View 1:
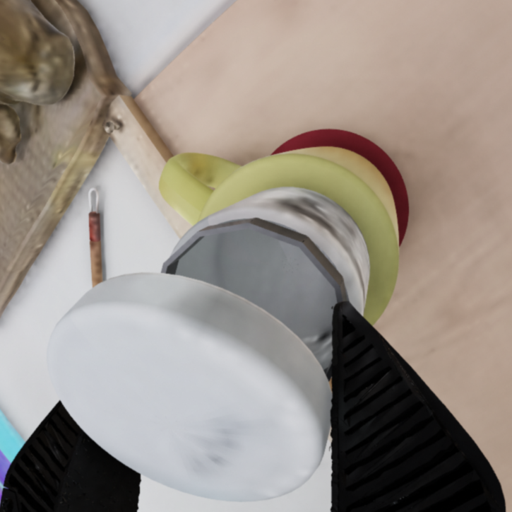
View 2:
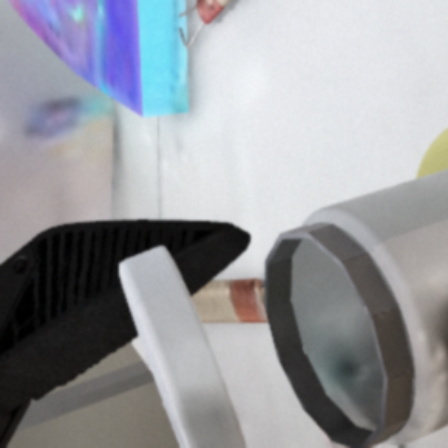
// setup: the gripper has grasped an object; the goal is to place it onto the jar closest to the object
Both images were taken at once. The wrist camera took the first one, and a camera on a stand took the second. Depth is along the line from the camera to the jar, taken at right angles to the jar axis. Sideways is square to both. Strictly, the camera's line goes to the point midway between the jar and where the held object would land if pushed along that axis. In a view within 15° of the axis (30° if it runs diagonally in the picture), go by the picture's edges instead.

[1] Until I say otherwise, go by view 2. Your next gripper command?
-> Tilt the object's back end 15.9° closer to the camera, pivoting on its leading end. Move the object 2.7 mm down in the image and 4.6 mm closer to the camera. Then guide it straight on.
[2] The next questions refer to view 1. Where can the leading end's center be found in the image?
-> (190, 389)
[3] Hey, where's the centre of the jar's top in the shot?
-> (244, 324)
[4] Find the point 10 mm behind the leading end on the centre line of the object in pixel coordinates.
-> (171, 423)
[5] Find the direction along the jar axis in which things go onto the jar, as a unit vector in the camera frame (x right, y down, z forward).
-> [0.38, -0.09, 0.92]
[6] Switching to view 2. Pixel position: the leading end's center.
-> (207, 370)
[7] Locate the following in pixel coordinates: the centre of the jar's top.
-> (320, 340)
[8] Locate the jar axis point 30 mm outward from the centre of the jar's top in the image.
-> (205, 384)
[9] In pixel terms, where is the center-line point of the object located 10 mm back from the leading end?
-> (165, 387)
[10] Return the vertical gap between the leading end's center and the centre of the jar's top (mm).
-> 26.6
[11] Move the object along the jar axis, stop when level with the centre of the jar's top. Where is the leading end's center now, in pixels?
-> (308, 332)
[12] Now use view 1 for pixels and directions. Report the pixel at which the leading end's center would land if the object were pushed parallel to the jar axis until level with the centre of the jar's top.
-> (233, 338)
